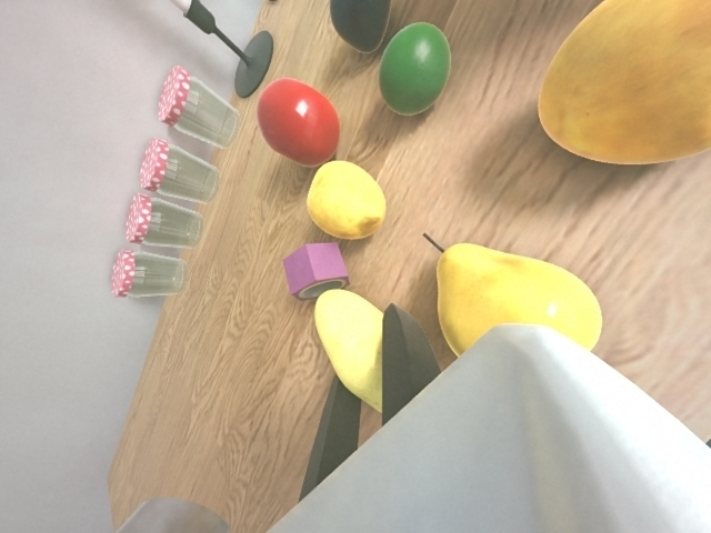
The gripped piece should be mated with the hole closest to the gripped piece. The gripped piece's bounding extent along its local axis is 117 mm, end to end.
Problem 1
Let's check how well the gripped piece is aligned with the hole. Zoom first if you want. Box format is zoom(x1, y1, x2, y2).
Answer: zoom(240, 250, 410, 420)
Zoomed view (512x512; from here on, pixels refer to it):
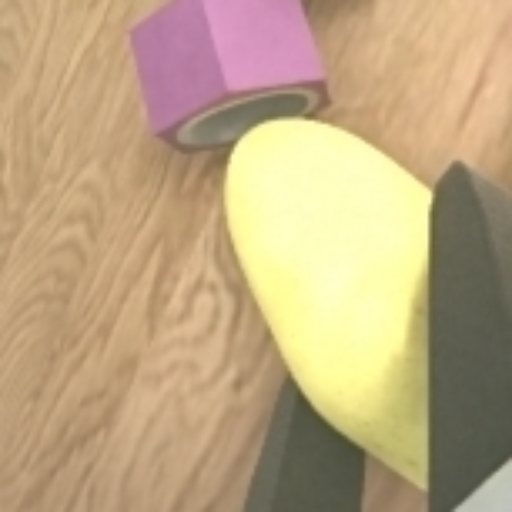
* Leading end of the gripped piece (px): (249, 135)
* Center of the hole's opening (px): (249, 118)
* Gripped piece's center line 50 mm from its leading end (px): (362, 267)
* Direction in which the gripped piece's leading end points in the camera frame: [-0.65, -0.65, 0.39]
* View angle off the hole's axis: 73.4°
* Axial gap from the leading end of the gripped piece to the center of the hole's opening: 6 mm
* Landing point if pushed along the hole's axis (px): (244, 116)
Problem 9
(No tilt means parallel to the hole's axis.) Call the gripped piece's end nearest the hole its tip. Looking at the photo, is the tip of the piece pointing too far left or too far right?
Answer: It's pointing too far left.
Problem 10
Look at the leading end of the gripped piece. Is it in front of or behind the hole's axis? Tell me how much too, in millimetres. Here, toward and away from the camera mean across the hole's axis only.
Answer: Unclear from this view: probably between 17 mm in front and 2 mm in front. I'd look again from closer, or from another side.
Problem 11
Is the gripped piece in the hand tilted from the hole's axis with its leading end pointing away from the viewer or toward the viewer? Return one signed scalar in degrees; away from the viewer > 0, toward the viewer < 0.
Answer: 9.6
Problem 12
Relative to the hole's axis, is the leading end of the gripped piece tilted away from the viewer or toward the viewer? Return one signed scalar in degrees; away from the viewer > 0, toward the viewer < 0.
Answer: 9.6
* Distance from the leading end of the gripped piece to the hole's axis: 4 mm
